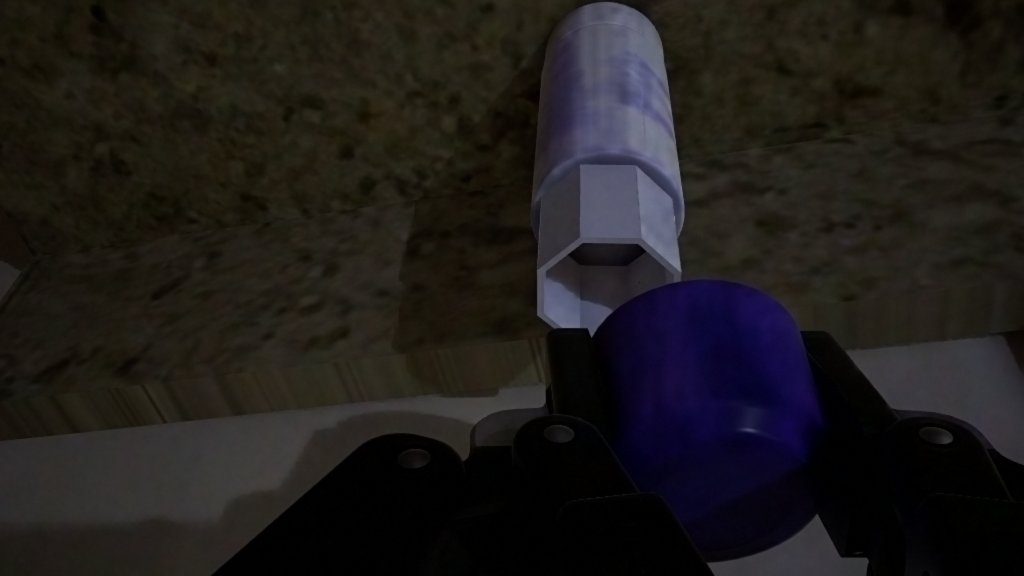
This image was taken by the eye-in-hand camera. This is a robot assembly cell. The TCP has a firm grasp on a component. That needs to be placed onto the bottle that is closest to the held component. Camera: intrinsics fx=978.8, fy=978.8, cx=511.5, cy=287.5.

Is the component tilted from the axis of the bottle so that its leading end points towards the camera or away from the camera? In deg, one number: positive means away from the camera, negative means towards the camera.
-4
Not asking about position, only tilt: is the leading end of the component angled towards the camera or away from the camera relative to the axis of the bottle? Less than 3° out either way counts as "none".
Towards
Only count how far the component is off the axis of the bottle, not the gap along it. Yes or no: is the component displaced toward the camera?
Yes
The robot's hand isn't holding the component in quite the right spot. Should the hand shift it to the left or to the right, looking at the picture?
It should shift it to the left.
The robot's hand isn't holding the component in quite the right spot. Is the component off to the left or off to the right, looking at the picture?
It's off to the right.
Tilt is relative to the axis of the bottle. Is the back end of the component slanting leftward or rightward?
It slants rightward.
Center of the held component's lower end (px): [690, 353]
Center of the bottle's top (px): [608, 294]
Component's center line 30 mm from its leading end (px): [720, 501]
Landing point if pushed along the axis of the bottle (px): [676, 236]
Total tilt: 5°
